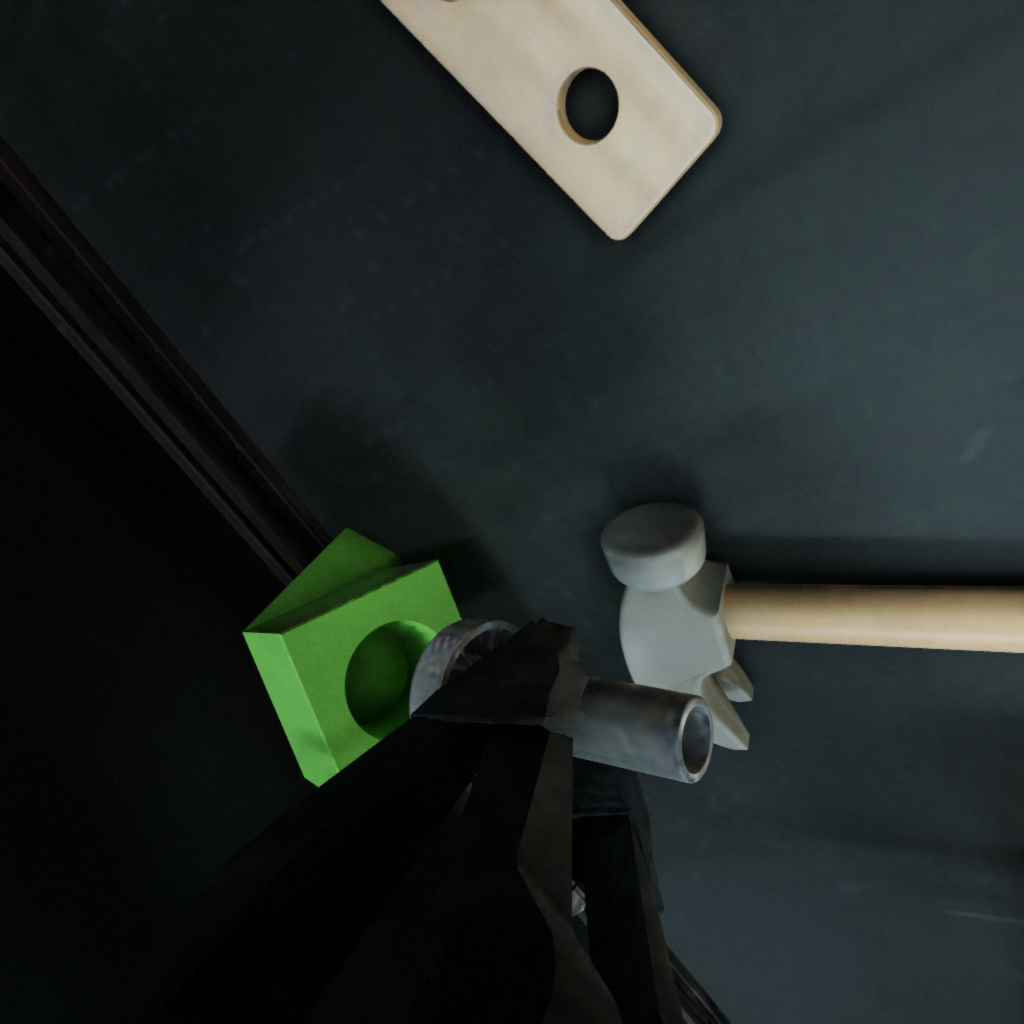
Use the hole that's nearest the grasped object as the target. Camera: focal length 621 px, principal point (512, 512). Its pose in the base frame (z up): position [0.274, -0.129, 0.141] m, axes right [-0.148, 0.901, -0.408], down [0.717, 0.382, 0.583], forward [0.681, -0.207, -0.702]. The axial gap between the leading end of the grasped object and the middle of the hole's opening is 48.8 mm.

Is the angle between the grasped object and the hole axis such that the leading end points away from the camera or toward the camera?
toward

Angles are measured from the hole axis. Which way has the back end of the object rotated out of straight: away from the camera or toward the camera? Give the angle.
Away from the camera, 15°

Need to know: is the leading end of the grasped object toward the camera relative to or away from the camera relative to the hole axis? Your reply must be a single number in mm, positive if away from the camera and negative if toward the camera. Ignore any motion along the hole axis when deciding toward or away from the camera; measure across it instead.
-8

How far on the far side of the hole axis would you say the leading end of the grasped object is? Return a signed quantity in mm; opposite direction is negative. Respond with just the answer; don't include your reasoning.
-8

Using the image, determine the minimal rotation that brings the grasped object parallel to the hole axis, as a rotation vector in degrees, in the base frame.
[7, 3, 13]

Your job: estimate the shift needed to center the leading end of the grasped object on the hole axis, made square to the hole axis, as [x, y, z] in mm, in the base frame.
[3.5, 5.9, -4.2]

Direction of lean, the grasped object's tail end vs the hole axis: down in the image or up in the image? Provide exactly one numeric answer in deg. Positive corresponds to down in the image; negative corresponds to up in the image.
1

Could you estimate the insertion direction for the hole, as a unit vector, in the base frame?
[0.74, -0.62, -0.25]

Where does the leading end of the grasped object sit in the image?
(461, 690)

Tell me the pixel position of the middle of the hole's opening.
(402, 680)

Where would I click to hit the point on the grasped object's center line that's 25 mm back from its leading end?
(549, 708)

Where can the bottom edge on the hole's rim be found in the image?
(389, 741)

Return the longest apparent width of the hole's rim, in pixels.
123

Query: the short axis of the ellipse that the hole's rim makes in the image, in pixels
107

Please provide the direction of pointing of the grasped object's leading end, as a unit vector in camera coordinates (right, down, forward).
[-0.75, 0.04, 0.66]

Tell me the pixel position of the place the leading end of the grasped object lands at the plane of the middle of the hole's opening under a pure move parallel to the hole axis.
(376, 675)

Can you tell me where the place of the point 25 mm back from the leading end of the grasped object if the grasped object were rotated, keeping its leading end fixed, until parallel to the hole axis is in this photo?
(526, 701)
